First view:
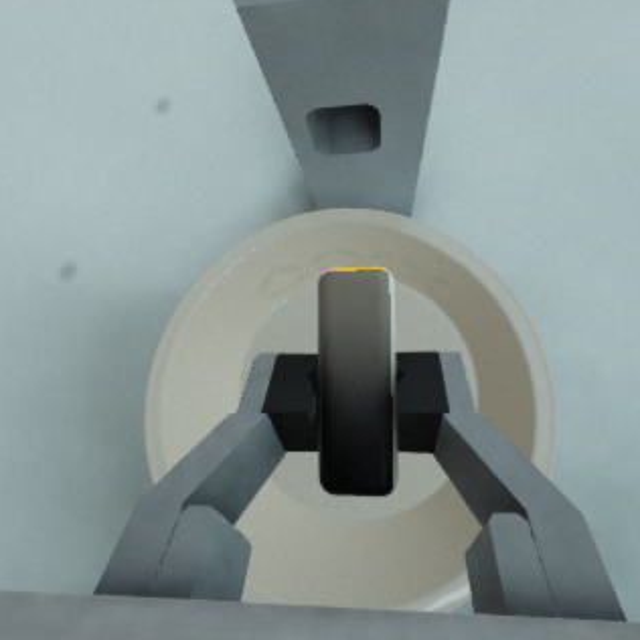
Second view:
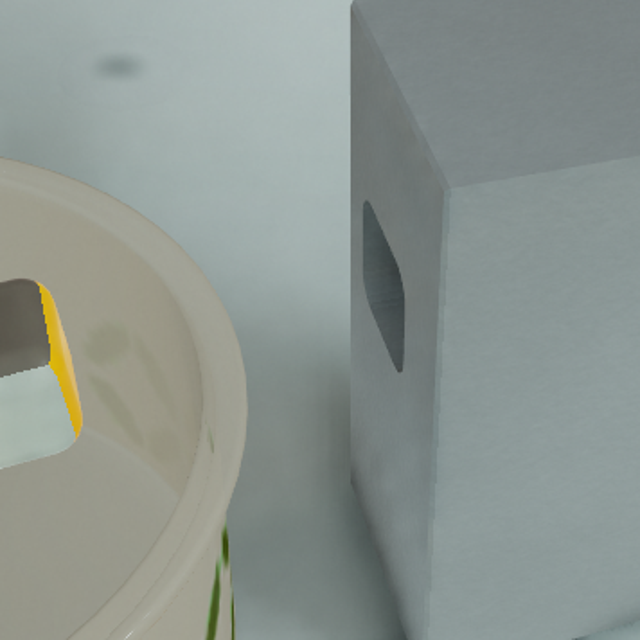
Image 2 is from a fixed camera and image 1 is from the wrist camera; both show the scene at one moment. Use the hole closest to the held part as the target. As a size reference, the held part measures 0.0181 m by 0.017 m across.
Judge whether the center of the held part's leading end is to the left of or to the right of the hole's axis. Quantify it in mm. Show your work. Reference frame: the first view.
Leading end at (357, 271), hole at (345, 132)
Gap along the axis ≈ 39.8 mm
Pushed straight in, it lands at (354, 129)
Its miss has a component of 9.1 px to the right
Scale that way ≈ 3.68 px/mm
Offset = 9.1 / 3.68 = 2.5 mm
Answer: right, 2.5 mm

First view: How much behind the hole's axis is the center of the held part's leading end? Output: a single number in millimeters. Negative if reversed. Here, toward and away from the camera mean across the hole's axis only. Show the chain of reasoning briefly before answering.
The first view: leading end at (357, 271), hole at (345, 132)
The second view: leading end at (68, 357), hole at (382, 286)
Let g be the gap along the axis, d the offset away from the first view's camera, and s the offset to the right in the first view
s ≈ 2.5 mm
In the first view it looks 30.5 mm out along the axis: 0.78 g + 0.62 d - 0.01 s = 30.5
In the second view it looks 1.3 mm across the axis (down is positive): 0.66 d + 0.76 s = 1.3
Solving: g = 39.9 mm, d = -0.9 mm
Answer: -0.9

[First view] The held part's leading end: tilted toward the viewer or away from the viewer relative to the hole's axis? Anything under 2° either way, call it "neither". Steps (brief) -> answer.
Leading end at (357, 271)
50 mm back along its center line: (359, 477)
If it were straight, that would be at (361, 485)
The difference has a component of 7.0 px away from the viewer
At about 1.43 px/mm, that's 7.0 / 1.43 = 4.9 mm
Its back end leans asin(4.9 / 50) = 6° that way, so its leading end points toward the viewer
Answer: toward
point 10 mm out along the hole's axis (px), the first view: (345, 165)
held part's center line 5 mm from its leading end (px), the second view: (25, 368)
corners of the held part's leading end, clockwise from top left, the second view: (46, 268), (72, 354), (90, 447), (63, 361)
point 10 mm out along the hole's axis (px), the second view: (307, 300)
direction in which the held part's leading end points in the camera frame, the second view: [0.94, -0.24, 0.26]
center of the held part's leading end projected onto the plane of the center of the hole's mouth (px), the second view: (388, 295)

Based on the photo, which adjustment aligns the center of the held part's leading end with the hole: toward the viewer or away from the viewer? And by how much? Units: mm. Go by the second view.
away, 2.3 mm
